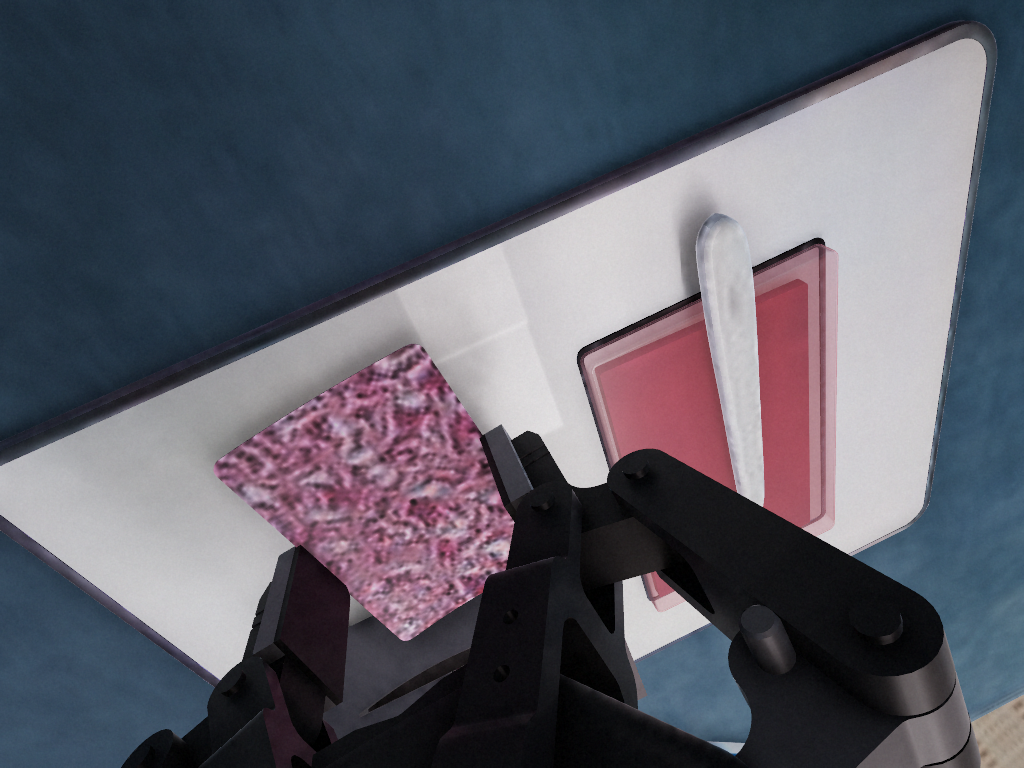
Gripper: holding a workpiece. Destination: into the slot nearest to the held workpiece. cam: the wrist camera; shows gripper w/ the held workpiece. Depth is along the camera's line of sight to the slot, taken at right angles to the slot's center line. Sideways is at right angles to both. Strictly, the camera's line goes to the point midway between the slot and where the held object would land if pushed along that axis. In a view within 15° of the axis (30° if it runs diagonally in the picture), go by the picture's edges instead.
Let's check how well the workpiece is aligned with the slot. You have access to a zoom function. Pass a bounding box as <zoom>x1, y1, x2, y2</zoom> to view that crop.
<zoom>260, 240, 710, 690</zoom>
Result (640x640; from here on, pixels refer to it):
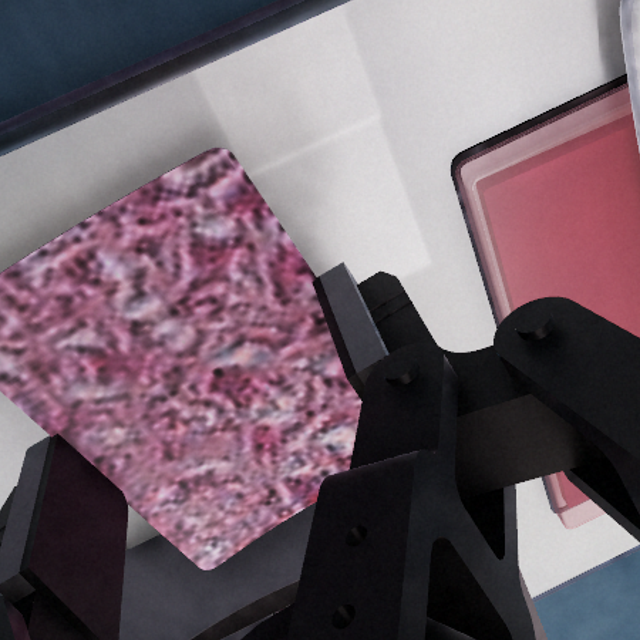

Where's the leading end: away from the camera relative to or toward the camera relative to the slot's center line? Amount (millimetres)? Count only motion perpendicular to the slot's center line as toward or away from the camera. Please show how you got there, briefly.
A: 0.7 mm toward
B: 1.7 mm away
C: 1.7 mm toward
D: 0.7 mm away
Leading end at [317, 505], slot at [273, 602]
Gap along the axis ≈ 15.6 mm
Pushed straight in, it lands at [340, 542]
Its miss has a component of 2.9 px away from the camera
Scale that way ≈ 3.87 px/mm
Offset = 2.9 / 3.87 = 0.7 mm
Answer: D

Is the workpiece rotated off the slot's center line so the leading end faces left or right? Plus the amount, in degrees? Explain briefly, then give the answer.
Leading end at [317, 505]
50 mm back along its center line: [192, 363]
If it were straight, that would be at [223, 355]
The difference has a component of 29.0 px left
At about 5.71 px/mm, that's 29.0 / 5.71 = 5.1 mm
Its back end leans asin(5.1 / 50) = 6° that way, so its leading end points right
Answer: 6° right

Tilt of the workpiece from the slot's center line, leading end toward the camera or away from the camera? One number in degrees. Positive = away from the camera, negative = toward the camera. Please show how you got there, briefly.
Leading end at [317, 505]
50 mm back along its center line: [192, 363]
If it were straight, that would be at [223, 355]
The difference has a component of 13.6 px away from the camera
At about 3.61 px/mm, that's 13.6 / 3.61 = 3.8 mm
Its back end leans asin(3.8 / 50) = 4° that way, so its leading end points toward the camera
Answer: -4

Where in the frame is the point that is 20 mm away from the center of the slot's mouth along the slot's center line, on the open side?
[237, 556]

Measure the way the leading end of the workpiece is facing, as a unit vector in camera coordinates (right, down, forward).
[0.43, 0.71, 0.56]
